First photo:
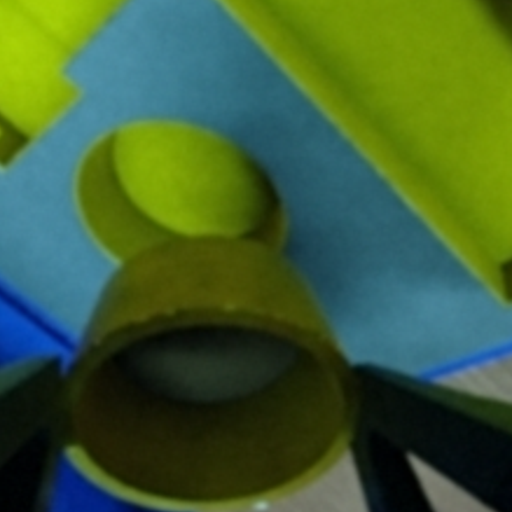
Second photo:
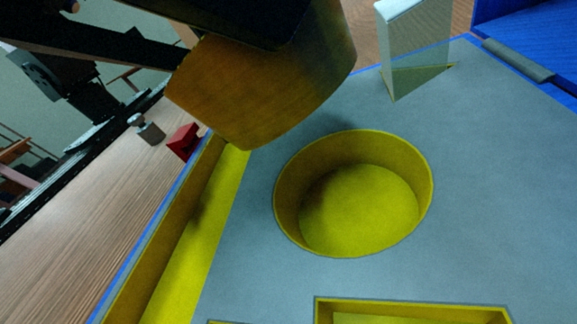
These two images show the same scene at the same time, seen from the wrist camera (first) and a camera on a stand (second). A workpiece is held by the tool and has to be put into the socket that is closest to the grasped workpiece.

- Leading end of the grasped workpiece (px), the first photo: [206, 323]
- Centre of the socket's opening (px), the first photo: [177, 216]
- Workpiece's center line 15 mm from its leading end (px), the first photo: [208, 376]
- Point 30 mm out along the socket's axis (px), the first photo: [140, 299]
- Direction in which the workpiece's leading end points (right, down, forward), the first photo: [-0.04, -0.50, 0.86]
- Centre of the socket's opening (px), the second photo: [340, 178]
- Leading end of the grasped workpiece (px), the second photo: [291, 100]
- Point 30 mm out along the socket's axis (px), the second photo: [315, 116]
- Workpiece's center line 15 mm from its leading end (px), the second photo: [263, 64]
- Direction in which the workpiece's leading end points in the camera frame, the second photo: [0.61, 0.67, 0.43]
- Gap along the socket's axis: 30.9 mm
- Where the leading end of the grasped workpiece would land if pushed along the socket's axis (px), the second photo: [318, 159]
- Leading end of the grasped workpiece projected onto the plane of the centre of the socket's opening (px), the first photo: [234, 233]
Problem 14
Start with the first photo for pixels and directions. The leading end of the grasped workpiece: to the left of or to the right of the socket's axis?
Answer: Right
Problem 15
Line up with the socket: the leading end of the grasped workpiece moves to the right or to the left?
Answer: Left
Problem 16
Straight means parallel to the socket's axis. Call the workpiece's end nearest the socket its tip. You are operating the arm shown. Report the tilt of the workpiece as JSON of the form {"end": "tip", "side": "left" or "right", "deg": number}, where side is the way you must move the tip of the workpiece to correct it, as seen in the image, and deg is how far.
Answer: {"end": "tip", "side": "right", "deg": 13}
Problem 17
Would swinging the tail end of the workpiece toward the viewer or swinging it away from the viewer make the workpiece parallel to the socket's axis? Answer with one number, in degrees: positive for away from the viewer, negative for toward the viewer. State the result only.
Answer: 10
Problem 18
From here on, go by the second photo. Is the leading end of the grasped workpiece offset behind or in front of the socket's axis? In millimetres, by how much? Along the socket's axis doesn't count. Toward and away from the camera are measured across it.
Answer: 15.1 mm behind
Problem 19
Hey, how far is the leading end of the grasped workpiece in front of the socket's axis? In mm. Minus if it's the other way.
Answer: -15.1
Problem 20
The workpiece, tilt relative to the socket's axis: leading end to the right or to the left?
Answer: Right
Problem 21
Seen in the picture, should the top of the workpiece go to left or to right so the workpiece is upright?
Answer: right
